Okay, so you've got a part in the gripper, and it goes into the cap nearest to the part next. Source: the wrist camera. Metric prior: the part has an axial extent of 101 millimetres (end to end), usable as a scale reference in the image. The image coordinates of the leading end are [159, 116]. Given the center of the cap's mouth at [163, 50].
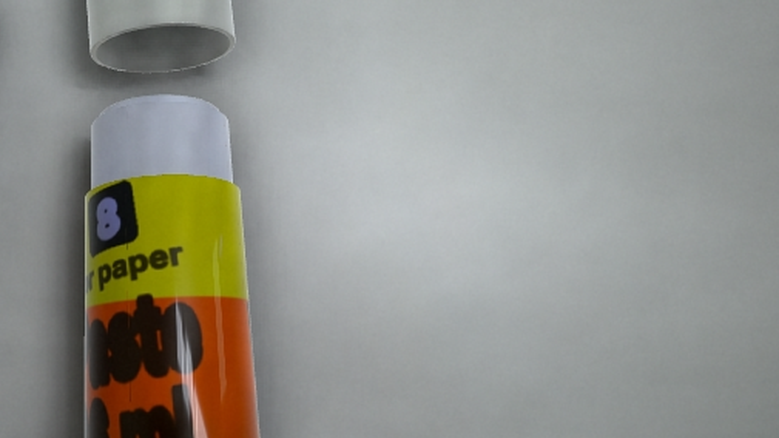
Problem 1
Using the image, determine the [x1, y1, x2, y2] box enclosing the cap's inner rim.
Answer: [95, 25, 231, 71]

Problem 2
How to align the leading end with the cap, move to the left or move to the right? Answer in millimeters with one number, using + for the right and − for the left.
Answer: 1.9

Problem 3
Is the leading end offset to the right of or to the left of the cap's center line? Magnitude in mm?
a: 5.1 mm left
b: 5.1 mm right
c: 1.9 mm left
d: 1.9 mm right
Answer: c

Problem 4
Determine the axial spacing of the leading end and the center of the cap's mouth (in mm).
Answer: 13.0 mm

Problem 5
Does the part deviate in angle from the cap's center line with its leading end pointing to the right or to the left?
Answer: Right

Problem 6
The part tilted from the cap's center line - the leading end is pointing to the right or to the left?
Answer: Right

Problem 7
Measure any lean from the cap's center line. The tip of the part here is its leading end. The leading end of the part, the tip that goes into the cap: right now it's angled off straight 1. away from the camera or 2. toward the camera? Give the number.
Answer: 1

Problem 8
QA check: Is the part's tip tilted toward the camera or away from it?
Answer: The tip is tilted 7° away from the camera.

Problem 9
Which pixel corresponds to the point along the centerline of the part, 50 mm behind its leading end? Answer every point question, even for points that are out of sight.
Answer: [170, 389]

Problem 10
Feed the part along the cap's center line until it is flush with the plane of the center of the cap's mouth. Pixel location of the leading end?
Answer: [154, 54]

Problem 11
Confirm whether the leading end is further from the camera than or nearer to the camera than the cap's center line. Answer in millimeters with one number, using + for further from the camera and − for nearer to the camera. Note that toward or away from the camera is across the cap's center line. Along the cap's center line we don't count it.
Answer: 2.0
